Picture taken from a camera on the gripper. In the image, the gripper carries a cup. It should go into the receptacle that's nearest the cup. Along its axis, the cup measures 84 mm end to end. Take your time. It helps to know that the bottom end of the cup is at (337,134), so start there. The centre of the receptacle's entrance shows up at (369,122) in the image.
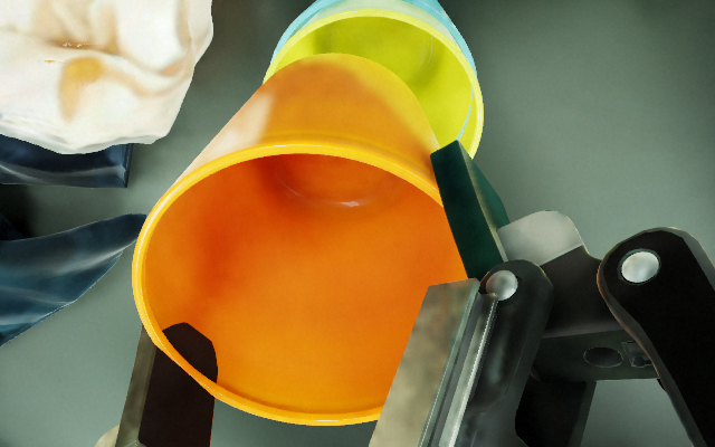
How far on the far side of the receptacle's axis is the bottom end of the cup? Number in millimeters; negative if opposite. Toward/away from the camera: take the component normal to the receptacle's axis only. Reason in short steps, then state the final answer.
Leading end at (337,134), receptacle at (369,122)
Gap along the axis ≈ 19.5 mm
Pushed straight in, it lands at (342,109)
Its miss has a component of 8.5 px closer to the camera
Scale that way ≈ 2.67 px/mm
Offset = 8.5 / 2.67 = 3.2 mm
=> -3.2
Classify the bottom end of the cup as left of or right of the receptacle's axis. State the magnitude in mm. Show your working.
Leading end at (337,134), receptacle at (369,122)
Gap along the axis ≈ 19.5 mm
Pushed straight in, it lands at (342,109)
Its miss has a component of 28.8 px left
Scale that way ≈ 2.91 px/mm
Offset = 28.8 / 2.91 = 9.9 mm
=> 9.9 mm left
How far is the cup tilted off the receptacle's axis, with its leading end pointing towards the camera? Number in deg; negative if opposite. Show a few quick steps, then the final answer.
If it were straight, the cup would be seen about 27° from end-on
It's seen about 26° from end-on
Its tail end leans 27 - 26 = 1° closer to the camera, so its leading end points farther from the camera
=> -1
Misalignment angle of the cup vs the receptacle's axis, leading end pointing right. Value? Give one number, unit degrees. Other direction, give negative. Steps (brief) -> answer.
Leading end at (337,134)
50 mm back along its center line: (324,220)
If it were straight, that would be at (319,221)
The difference has a component of 4.6 px right
At about 3.89 px/mm, that's 4.6 / 3.89 = 1.2 mm
Its tail end leans asin(1.2 / 50) = 1° that way, so its leading end points left
=> -1
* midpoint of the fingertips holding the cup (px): (311,236)
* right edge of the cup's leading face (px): (417,147)
